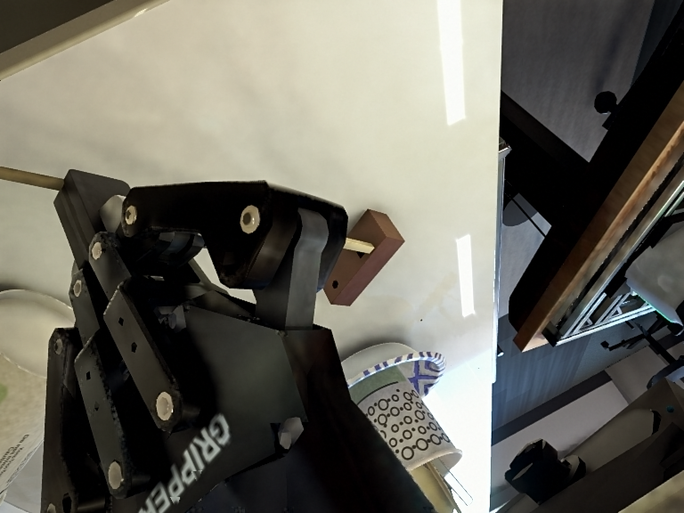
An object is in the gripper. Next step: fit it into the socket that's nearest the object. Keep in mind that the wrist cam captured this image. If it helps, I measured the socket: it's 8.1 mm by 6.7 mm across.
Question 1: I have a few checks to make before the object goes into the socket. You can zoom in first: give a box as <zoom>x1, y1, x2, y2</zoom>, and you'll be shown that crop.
<zoom>310, 210, 410, 310</zoom>
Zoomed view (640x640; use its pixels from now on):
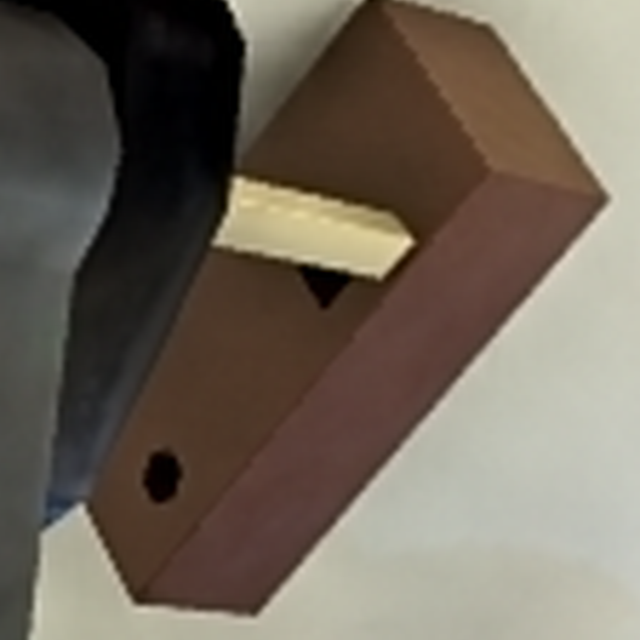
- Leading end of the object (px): [385, 245]
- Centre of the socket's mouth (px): [332, 264]
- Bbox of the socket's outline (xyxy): [297, 214, 367, 313]
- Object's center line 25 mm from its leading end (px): [241, 215]
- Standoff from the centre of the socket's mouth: 1.8 mm
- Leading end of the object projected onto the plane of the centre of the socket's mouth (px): [397, 248]
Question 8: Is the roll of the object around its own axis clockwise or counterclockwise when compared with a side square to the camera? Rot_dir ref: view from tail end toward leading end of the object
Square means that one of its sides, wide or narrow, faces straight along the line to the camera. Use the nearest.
Clockwise
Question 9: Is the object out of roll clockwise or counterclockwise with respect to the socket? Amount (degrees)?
Can't tell exactly from this view: probably between 24° clockwise and 13° counterclockwise. I'd look again from closer, or from another side.
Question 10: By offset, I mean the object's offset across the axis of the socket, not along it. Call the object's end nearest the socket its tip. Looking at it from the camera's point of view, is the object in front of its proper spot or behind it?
front
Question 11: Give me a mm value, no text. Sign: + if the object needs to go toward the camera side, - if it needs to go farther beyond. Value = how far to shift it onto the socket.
-9.0
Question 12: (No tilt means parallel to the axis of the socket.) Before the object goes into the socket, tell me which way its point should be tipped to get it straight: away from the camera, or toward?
Toward
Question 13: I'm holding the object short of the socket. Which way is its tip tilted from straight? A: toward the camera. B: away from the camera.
B
